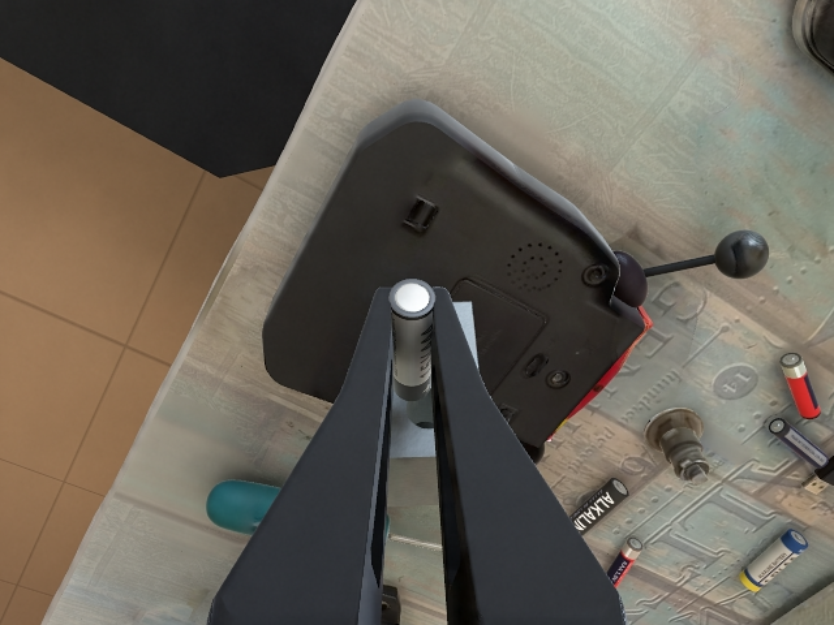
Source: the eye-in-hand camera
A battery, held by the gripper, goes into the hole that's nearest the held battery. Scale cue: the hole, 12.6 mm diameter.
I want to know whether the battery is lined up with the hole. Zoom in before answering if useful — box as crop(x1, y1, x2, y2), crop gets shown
crop(330, 300, 480, 450)
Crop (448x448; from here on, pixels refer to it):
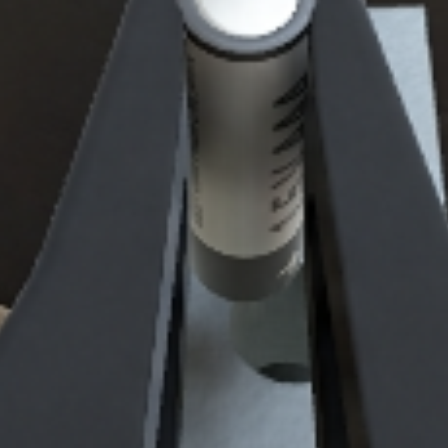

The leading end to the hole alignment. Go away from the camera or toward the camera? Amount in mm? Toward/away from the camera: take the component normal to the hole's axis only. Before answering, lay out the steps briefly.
Leading end at (245, 260), hole at (293, 322)
Gap along the axis ≈ 10.0 mm
Pushed straight in, it lands at (243, 303)
Its miss has a component of 15.5 px away from the camera
Scale that way ≈ 9.58 px/mm
Offset = 15.5 / 9.58 = 1.6 mm
So: toward, 1.6 mm

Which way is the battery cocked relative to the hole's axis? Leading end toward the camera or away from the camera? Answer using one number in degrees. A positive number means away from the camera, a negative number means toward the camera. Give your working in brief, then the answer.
If it were straight, the battery would be seen about 25° from end-on
It's seen about 26° from end-on
Its tail end leans 26 - 25 = 1° away from the camera, so its leading end points toward the camera
So: -1

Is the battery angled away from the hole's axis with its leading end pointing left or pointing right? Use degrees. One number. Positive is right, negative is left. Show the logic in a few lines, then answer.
Leading end at (245, 260)
30 mm back along its center line: (245, 93)
If it were straight, that would be at (249, 97)
The difference has a component of 4.2 px left
At about 12.8 px/mm, that's 4.2 / 12.8 = 0.3 mm
Its tail end leans asin(0.3 / 30) = 1° that way, so its leading end points right
So: 1

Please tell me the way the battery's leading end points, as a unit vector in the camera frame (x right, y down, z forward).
[-0.01, 0.54, 0.84]

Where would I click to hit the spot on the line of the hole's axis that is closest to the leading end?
(297, 279)

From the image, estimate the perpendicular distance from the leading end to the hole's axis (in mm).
5.2 mm
